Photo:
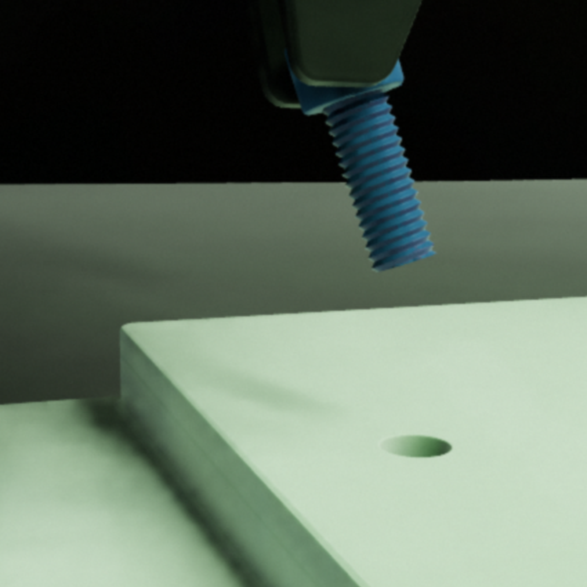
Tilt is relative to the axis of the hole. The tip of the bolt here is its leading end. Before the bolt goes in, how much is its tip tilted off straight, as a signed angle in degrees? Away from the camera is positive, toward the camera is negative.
-8°
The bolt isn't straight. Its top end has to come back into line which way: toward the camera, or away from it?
toward
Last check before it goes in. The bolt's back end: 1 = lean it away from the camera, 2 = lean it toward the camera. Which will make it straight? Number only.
2
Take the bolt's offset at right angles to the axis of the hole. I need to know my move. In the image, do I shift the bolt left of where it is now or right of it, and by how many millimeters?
Right of it, 2.4 mm
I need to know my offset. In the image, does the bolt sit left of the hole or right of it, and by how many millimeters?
Left of it, 2.4 mm
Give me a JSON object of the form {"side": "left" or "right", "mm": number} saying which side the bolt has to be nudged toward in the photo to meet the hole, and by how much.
{"side": "right", "mm": 2.4}
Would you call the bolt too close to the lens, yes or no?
Yes
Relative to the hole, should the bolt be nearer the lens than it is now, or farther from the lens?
Farther
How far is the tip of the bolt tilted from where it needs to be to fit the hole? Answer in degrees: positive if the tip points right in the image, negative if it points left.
+19°
